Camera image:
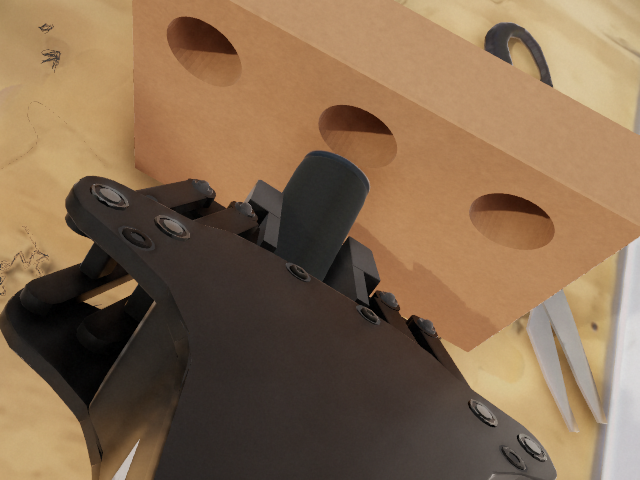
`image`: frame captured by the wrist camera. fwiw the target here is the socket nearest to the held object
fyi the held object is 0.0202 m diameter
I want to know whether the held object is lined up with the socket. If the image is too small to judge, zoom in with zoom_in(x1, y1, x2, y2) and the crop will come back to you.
zoom_in(200, 20, 430, 250)
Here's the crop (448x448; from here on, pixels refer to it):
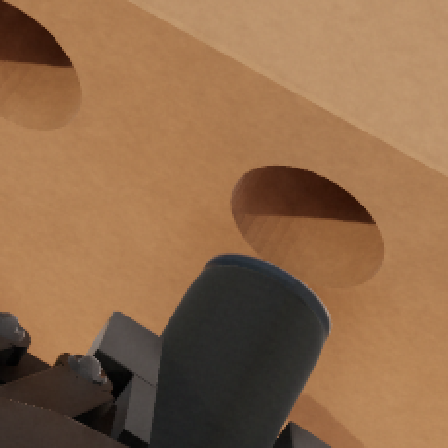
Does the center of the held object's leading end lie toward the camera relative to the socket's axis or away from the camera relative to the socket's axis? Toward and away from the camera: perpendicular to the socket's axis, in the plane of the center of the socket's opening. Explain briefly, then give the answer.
Leading end at (267, 298), socket at (306, 229)
Gap along the axis ≈ 11.7 mm
Pushed straight in, it lands at (302, 238)
Its miss has a component of 10.2 px away from the camera
Scale that way ≈ 4.36 px/mm
Offset = 10.2 / 4.36 = 2.3 mm
=> Away
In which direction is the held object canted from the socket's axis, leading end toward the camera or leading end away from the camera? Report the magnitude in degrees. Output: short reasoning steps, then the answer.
If it were straight, the held object would be seen about 56° from end-on
It's seen about 64° from end-on
Its back end leans 64 - 56 = 8° away from the camera, so its leading end points toward the camera
=> Toward, 8°
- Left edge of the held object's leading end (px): (205, 263)
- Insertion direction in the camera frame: [0.43, -0.77, 0.48]
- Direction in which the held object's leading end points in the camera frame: [0.45, -0.82, 0.36]
